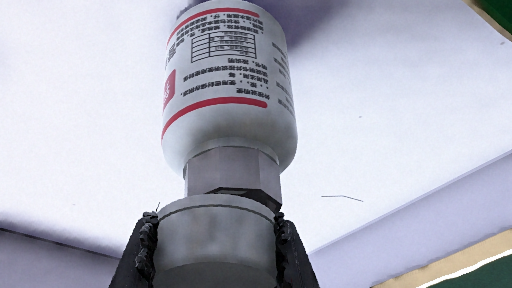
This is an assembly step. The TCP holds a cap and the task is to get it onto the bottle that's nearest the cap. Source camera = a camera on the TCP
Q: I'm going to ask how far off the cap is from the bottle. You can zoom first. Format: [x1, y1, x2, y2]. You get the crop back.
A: [90, 48, 330, 288]
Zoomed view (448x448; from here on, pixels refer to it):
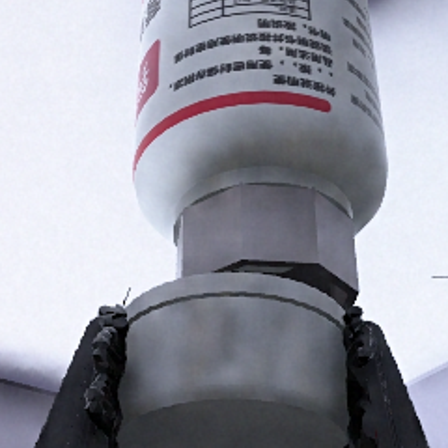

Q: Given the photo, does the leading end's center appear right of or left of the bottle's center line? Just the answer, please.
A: Left

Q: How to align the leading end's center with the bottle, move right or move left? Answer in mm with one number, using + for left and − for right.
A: -4.1

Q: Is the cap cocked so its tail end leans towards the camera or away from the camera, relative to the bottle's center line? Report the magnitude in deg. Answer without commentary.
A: Towards, 0.5°

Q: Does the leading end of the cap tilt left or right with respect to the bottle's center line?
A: Right

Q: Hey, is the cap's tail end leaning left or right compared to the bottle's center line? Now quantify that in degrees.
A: Left, 2.0°

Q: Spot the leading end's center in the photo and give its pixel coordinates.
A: (234, 331)

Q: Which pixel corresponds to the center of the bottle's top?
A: (266, 306)

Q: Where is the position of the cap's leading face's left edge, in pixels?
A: (116, 331)

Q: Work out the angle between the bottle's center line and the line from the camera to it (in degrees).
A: 61.4°

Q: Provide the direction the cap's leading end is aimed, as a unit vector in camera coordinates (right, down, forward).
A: [-0.02, -0.81, 0.59]

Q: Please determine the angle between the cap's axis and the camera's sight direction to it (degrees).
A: 62.2°

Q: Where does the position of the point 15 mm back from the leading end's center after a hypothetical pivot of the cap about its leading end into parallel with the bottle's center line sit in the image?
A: (236, 444)

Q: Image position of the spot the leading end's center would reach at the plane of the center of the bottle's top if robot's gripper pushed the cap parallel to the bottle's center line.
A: (234, 306)

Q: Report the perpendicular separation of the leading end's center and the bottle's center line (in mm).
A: 4.1 mm
